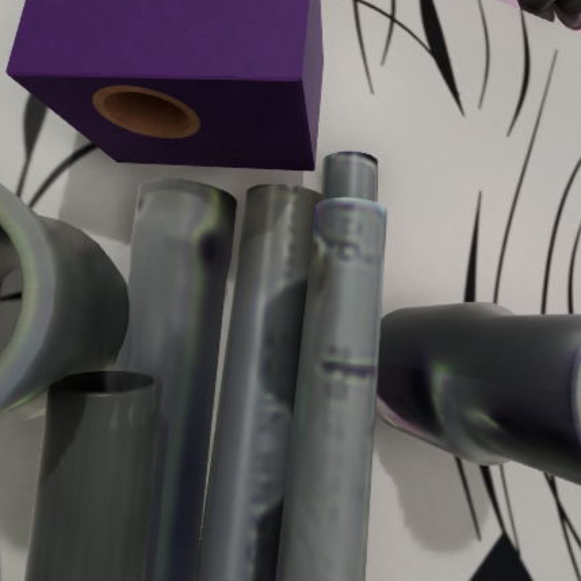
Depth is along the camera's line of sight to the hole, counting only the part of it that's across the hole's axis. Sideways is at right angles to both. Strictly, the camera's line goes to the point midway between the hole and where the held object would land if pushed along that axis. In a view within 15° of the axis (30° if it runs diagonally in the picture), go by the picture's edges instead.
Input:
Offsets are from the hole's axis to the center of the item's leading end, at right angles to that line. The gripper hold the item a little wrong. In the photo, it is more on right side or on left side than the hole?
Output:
Right side
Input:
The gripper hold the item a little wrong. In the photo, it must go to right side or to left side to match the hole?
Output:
Left side
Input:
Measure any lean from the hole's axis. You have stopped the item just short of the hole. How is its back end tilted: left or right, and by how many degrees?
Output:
Right, 4°
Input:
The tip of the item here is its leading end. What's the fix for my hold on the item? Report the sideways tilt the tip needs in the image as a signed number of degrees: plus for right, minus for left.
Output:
4°
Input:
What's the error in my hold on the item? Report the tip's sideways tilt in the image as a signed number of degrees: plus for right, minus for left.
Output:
-4°
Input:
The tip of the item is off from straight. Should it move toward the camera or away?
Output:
away
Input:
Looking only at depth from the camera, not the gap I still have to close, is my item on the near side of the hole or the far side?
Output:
It's on the near side.
